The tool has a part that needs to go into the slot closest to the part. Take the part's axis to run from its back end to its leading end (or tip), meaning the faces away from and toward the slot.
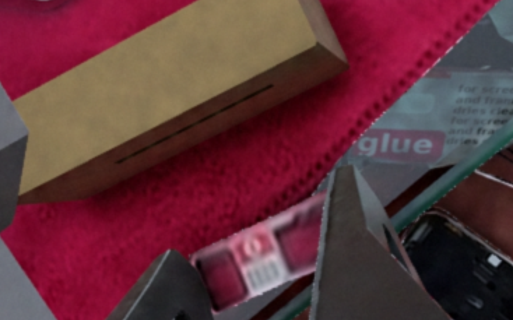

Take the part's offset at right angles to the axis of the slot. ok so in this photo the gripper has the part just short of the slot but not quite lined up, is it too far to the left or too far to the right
too far to the right
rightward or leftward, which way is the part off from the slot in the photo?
rightward
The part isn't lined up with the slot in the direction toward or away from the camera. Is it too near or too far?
Too near
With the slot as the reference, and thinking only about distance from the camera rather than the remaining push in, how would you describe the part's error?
Closer to the camera than the target
